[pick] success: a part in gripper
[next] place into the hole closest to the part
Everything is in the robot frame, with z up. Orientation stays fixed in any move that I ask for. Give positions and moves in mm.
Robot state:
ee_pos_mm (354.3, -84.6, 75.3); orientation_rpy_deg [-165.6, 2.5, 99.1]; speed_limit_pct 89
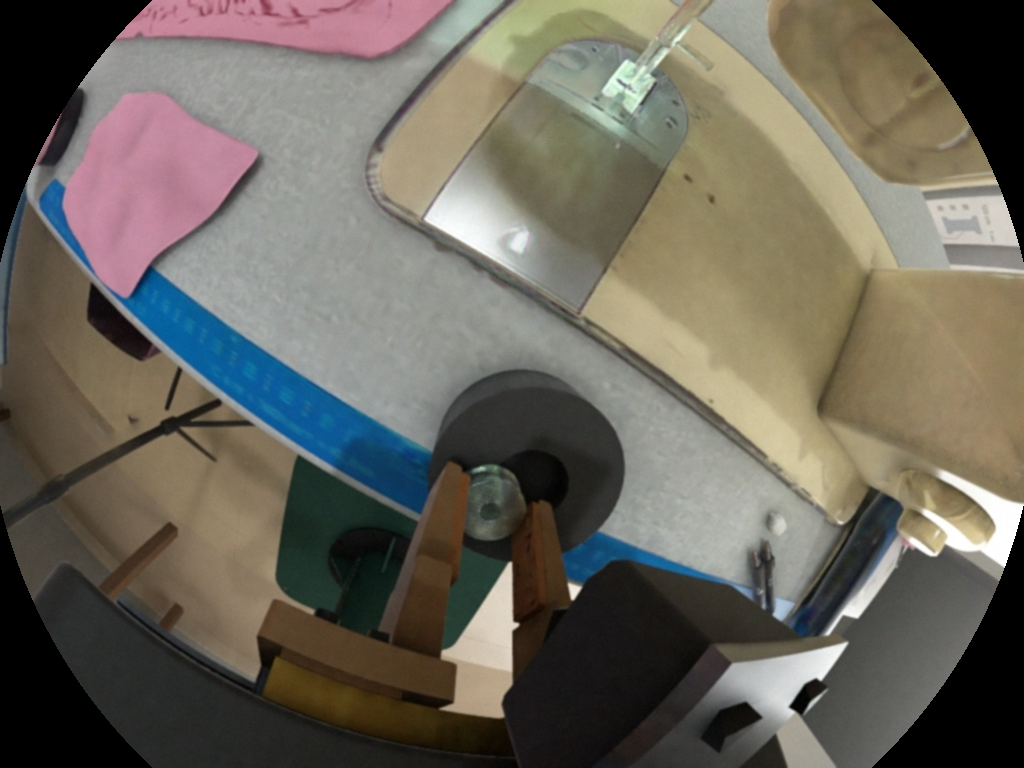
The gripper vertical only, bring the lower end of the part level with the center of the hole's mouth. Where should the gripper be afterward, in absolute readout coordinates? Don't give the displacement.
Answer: (354.3, -84.6, 73.8)
